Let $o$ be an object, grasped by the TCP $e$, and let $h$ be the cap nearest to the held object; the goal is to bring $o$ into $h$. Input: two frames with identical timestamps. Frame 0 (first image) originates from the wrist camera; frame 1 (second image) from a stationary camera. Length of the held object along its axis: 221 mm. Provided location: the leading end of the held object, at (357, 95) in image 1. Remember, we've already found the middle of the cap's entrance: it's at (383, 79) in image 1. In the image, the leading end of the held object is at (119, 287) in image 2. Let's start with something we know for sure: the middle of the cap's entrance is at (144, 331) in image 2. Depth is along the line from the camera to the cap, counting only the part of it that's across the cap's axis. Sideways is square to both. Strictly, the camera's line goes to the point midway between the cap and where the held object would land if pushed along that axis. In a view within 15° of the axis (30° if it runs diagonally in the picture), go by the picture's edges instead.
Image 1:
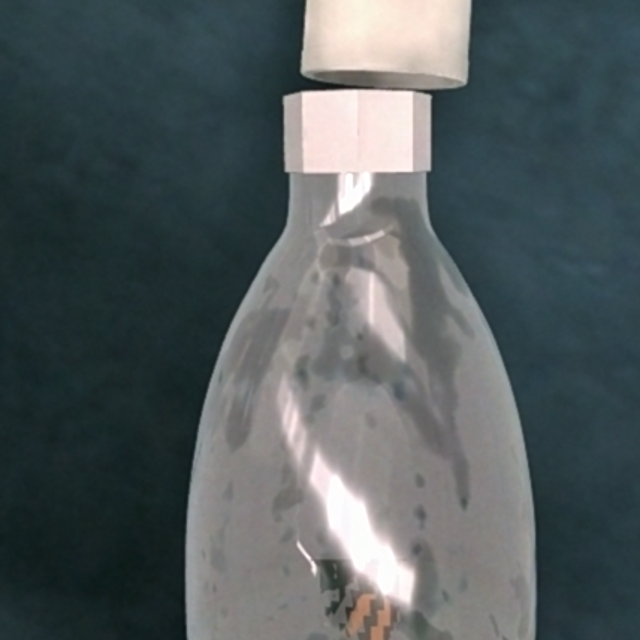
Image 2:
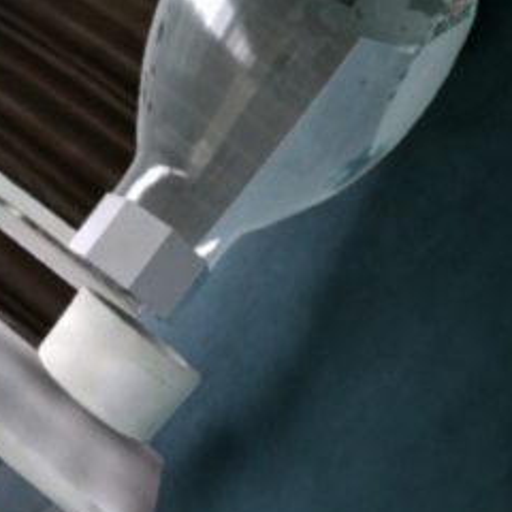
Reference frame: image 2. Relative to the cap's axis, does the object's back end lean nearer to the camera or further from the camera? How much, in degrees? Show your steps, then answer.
Leading end at (119, 287)
50 mm back along its center line: (255, 101)
If it were straight, that would be at (257, 94)
The difference has a component of 6.1 px further from the camera
At about 1.72 px/mm, that's 6.1 / 1.72 = 3.5 mm
Its back end leans asin(3.5 / 50) = 4° that way, so its leading end points nearer to the camera
So: 4° further

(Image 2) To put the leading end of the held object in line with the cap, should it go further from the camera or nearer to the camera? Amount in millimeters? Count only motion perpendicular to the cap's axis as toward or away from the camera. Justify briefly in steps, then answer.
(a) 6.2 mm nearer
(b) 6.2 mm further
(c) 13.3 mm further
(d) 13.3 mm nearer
Image 2: leading end at (119, 287), cap at (144, 331)
Image 1: leading end at (357, 95), cap at (383, 79)
Let g be the gap along the axis, d the offset away from image 2's camera, and s the offset to the right in image 2
s ≈ -9.6 mm
In image 2 it looks 3.7 mm out along the axis: 1.0 g + 0.07 d = 3.7
In image 1 it looks -4.6 mm across the axis (right is positive): 0.99 d - 0.16 s = -4.6
Solving: g = 4.1 mm, d = -6.2 mm
So: b

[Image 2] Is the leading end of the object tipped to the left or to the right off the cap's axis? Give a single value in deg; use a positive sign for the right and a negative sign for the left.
0
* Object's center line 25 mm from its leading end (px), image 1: (358, 232)
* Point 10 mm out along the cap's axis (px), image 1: (380, 131)
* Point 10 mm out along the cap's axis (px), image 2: (173, 293)
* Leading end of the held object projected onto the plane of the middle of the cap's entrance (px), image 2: (106, 304)
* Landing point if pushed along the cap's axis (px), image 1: (358, 72)

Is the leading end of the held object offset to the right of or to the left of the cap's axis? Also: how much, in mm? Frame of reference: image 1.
4.8 mm left
